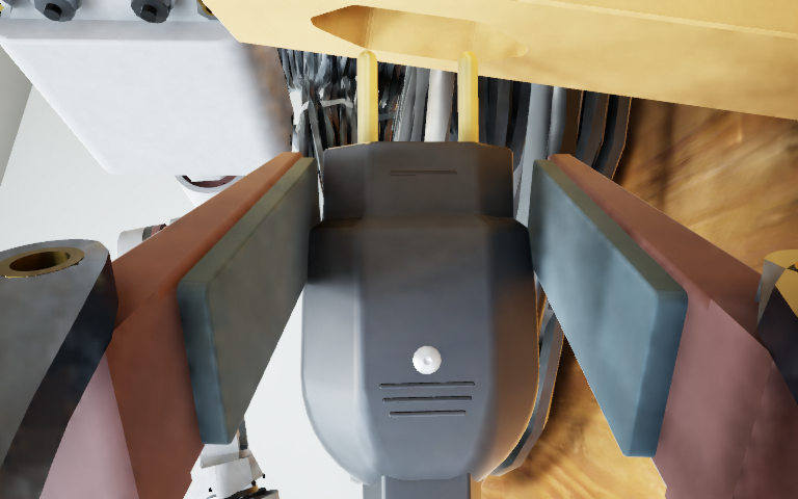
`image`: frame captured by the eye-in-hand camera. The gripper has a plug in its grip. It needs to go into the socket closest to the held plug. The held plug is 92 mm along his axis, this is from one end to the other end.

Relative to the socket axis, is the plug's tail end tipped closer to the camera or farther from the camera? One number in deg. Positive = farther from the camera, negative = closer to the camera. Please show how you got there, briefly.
If it were straight, the plug would be seen about 71° from end-on
It's seen about 70° from end-on
Its tail end leans 71 - 70 = 1° closer to the camera, so its leading end points farther from the camera
Answer: -1

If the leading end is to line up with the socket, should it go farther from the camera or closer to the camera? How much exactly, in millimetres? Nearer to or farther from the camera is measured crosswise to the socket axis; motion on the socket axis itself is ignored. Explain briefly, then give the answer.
Leading end at (417, 52), socket at (418, 36)
Gap along the axis ≈ 3.0 mm
Pushed straight in, it lands at (419, 36)
Its miss has a component of 0.8 px closer to the camera
Scale that way ≈ 2.0 px/mm
Offset = 0.8 / 2.0 = 0.4 mm
Answer: Farther, 0.4 mm

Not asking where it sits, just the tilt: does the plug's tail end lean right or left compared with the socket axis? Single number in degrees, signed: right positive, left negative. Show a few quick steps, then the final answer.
Leading end at (417, 52)
50 mm back along its center line: (420, 317)
If it were straight, that would be at (377, 314)
The difference has a component of 42.1 px right
At about 5.28 px/mm, that's 42.1 / 5.28 = 8.0 mm
Its tail end leans asin(8.0 / 50) = 9° that way, so its leading end points left
Answer: 9

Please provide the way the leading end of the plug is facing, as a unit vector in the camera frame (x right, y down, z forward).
[-0.01, -1.00, 0.00]

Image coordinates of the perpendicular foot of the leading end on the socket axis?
(416, 52)
